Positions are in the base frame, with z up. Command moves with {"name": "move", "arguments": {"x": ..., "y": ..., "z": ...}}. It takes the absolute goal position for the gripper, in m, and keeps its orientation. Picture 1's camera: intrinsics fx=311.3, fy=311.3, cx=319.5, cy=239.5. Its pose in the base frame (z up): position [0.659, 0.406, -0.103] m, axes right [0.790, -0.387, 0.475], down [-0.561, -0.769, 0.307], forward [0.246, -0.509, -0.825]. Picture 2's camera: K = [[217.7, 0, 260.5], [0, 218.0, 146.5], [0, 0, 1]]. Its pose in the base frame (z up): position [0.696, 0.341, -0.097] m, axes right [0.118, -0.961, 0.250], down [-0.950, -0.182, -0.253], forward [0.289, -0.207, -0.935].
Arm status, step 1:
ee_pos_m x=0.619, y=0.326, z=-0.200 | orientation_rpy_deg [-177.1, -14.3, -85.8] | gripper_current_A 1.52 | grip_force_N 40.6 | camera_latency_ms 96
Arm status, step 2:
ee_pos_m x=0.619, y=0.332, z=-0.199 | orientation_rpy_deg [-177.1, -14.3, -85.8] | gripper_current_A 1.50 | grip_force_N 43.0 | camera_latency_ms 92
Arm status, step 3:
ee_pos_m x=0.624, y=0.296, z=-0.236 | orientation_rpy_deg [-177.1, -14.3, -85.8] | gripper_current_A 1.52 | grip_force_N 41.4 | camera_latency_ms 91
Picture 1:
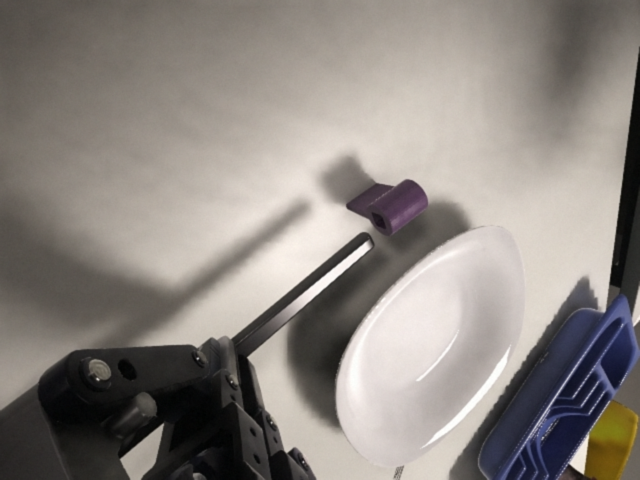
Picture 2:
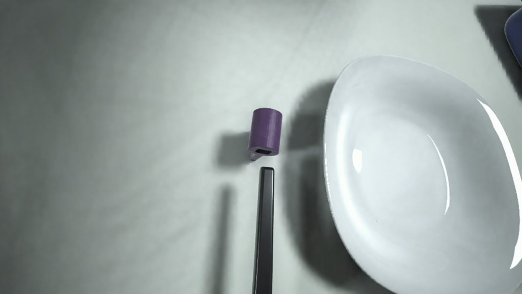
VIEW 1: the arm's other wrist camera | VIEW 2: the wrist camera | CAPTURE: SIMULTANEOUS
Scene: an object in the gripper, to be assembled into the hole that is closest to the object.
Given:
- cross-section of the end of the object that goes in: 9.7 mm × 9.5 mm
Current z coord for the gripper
-0.236

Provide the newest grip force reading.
41.4 N

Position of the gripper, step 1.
x=0.619, y=0.326, z=-0.200
